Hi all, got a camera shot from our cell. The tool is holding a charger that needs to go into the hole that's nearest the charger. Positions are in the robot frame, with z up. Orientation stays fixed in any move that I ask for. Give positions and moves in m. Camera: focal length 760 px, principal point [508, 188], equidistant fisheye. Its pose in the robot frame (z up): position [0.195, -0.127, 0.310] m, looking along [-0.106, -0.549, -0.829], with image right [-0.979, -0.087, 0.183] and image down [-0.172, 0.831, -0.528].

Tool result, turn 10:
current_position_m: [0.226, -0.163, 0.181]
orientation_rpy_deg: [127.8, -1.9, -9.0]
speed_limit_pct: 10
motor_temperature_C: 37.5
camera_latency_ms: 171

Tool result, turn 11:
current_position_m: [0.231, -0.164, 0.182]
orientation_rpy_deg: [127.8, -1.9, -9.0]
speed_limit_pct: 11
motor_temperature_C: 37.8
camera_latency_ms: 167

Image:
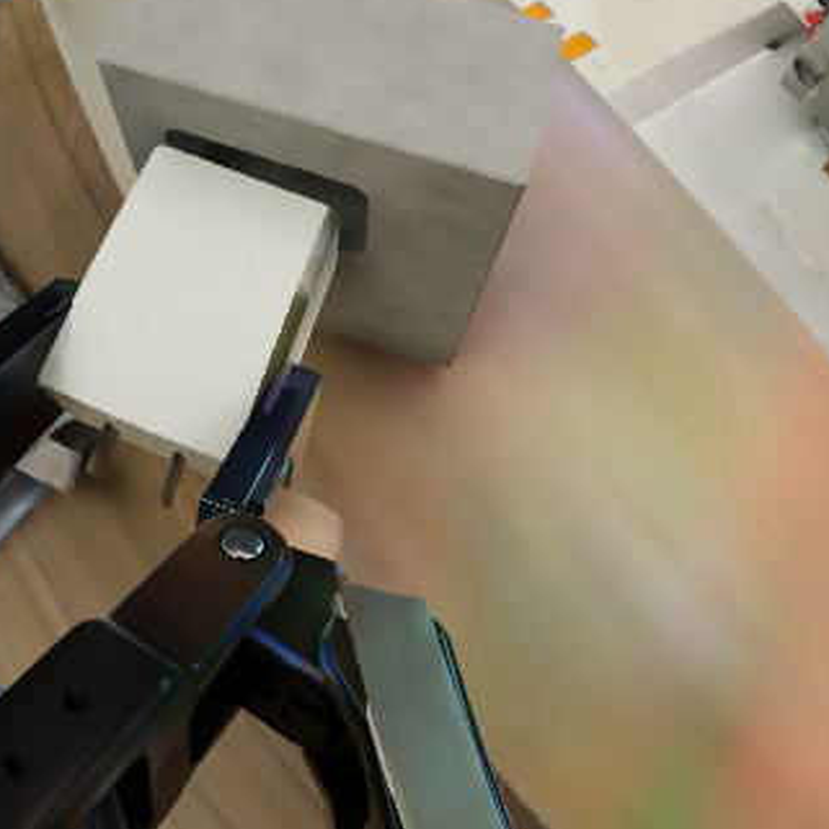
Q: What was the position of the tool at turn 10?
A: [0.226, -0.163, 0.181]
